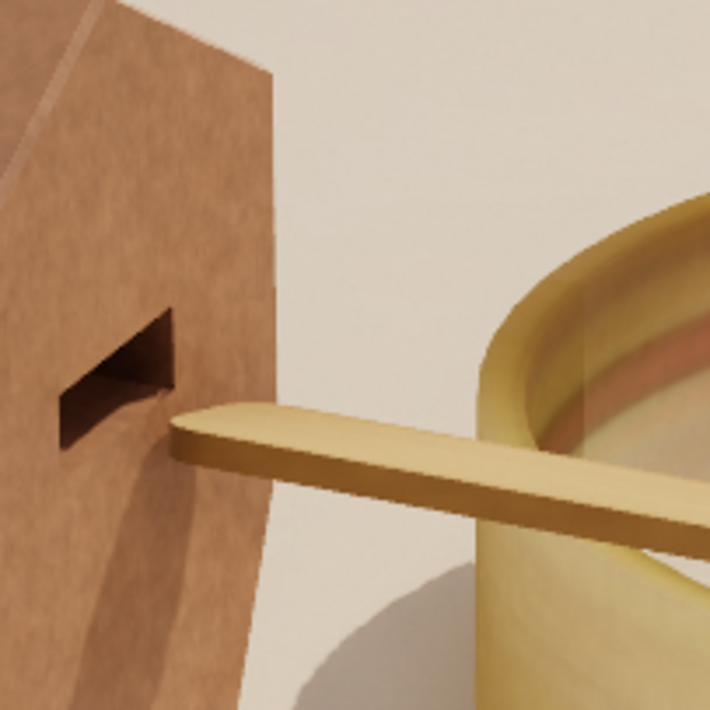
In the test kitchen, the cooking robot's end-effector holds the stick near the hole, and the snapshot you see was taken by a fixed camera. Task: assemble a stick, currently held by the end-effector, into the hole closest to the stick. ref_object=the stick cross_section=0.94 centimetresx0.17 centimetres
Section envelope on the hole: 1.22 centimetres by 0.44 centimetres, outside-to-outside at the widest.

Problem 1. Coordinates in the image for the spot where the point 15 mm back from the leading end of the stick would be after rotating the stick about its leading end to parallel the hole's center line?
(483, 476)

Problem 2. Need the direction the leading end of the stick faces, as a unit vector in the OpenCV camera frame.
[-0.88, -0.16, 0.46]

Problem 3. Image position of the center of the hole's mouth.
(117, 392)

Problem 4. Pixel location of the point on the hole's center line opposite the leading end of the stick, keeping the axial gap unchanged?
(132, 395)

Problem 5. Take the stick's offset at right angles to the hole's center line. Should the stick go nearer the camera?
Yes

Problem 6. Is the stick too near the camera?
No

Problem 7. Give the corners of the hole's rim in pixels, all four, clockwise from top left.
(58, 395), (172, 304), (174, 389), (60, 481)

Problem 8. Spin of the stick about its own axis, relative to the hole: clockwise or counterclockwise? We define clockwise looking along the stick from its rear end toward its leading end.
Clockwise

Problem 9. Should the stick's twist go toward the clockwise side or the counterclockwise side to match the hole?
counterclockwise

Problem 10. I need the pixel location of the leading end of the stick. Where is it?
(199, 427)

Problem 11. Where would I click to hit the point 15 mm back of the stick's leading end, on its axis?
(467, 477)

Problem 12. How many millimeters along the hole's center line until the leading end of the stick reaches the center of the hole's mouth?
0.8 mm

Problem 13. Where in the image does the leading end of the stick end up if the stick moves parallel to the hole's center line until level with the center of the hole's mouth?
(184, 424)

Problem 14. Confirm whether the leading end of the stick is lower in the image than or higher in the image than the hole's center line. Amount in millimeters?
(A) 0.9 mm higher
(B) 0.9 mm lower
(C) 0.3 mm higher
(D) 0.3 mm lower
B

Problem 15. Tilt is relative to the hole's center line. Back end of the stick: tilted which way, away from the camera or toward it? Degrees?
Toward the camera, 6°

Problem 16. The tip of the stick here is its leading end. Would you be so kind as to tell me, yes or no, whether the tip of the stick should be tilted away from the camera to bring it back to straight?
No
